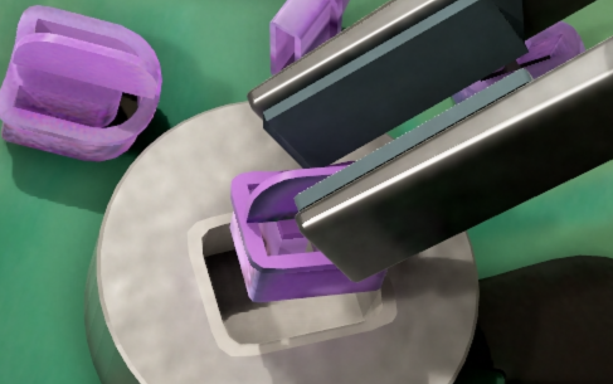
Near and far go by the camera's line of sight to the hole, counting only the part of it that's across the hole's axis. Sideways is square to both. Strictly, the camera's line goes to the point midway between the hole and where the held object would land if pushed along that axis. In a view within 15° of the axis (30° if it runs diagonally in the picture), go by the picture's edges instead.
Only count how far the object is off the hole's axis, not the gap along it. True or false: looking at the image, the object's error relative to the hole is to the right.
True
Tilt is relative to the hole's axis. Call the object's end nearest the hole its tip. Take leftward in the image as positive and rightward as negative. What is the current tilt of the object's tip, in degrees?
-7°
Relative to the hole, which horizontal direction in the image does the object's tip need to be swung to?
Left
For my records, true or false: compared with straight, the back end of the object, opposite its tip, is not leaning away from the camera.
False
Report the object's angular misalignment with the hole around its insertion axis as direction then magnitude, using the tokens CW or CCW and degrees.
CW 5
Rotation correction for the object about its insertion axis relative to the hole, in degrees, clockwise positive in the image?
-5
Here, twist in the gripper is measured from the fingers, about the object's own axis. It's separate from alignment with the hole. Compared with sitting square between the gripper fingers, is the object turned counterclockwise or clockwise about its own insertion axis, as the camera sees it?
Clockwise
